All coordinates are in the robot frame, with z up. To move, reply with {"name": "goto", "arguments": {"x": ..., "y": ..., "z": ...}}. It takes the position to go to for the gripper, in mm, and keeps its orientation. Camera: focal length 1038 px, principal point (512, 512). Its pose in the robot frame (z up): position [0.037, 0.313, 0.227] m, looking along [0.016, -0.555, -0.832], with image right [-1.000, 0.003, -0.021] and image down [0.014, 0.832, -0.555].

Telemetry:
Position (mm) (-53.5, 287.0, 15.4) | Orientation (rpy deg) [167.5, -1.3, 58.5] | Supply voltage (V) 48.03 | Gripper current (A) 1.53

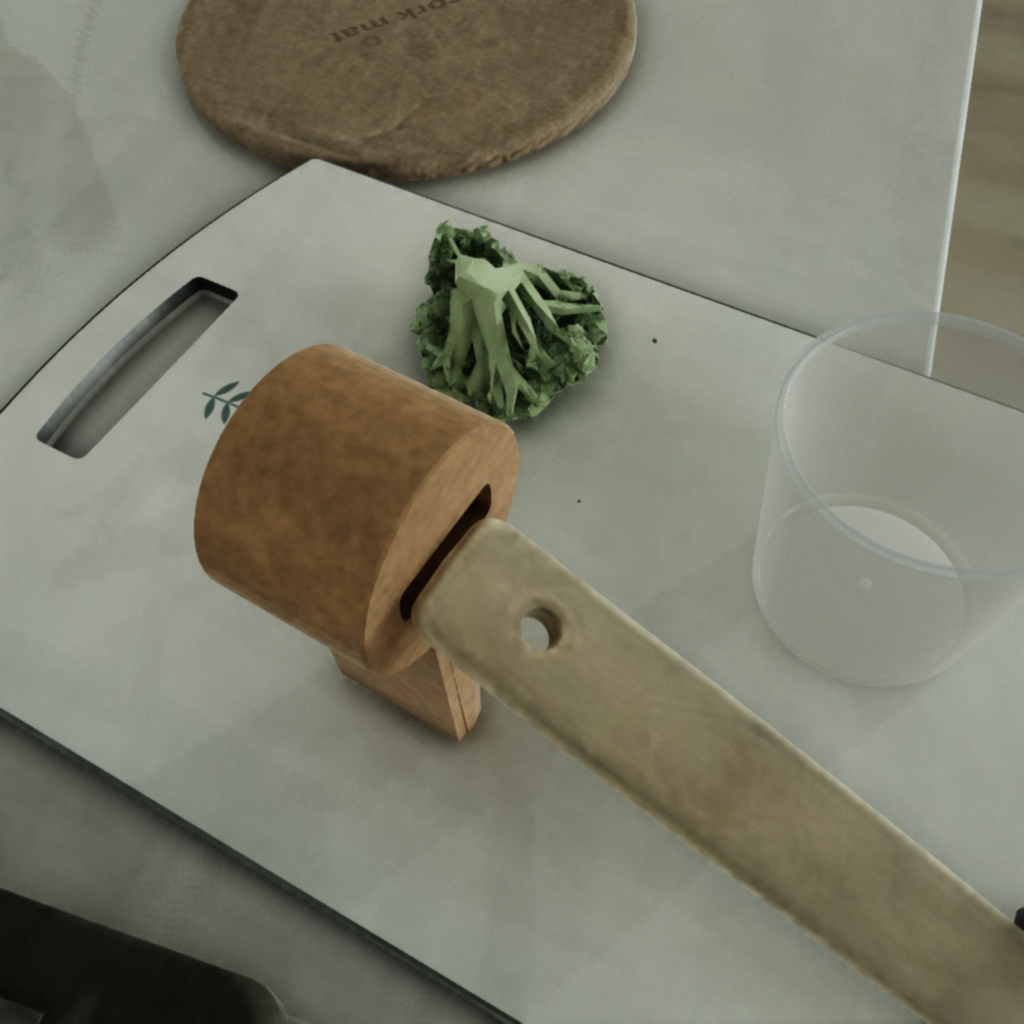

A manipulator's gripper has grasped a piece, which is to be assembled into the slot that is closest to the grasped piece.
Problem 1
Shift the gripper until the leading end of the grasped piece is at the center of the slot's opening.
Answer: {"name": "goto", "arguments": {"x": -53.9, "y": 282.5, "z": 11.1}}
